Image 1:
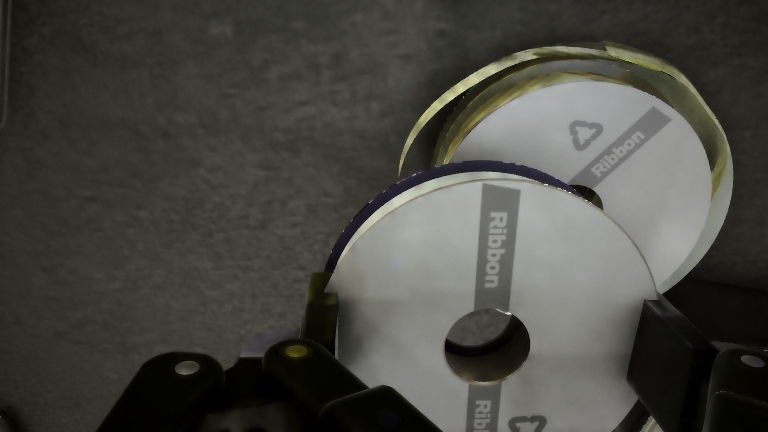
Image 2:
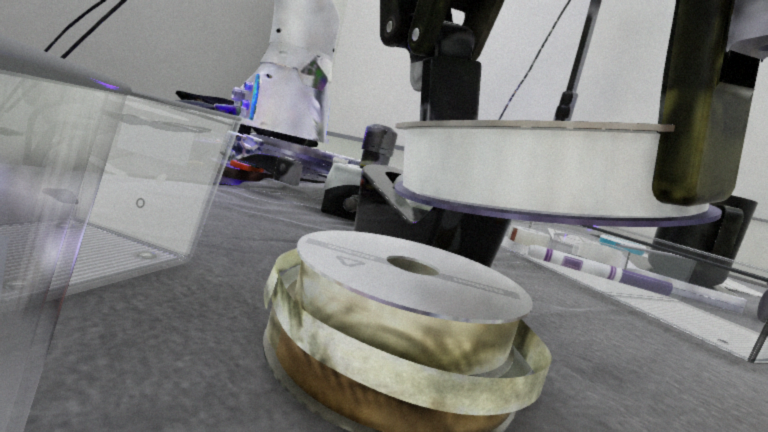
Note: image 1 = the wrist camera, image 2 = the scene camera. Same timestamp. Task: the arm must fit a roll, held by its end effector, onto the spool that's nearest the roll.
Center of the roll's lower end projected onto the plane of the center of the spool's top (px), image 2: (503, 302)
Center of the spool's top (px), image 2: (413, 264)
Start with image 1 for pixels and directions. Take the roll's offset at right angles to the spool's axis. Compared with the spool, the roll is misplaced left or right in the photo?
Left
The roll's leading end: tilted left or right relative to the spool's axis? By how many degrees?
Left, 7 degrees
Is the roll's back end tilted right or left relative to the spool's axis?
Right
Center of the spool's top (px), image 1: (570, 214)
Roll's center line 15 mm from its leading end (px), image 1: (483, 338)
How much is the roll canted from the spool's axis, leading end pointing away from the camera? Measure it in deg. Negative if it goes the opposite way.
9
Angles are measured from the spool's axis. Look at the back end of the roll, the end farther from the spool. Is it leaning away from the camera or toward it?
Toward it
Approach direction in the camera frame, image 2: [-0.23, 0.96, 0.15]
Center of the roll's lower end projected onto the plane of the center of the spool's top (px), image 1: (463, 244)
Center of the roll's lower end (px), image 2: (535, 196)
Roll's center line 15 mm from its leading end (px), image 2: (541, 144)
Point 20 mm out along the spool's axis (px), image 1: (586, 249)
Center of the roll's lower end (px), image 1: (472, 310)
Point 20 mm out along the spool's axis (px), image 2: (427, 210)
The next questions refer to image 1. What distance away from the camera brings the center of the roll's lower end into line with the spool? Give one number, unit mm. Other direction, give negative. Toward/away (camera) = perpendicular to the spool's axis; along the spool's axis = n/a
-0.3
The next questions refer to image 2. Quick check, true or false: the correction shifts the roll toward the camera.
False
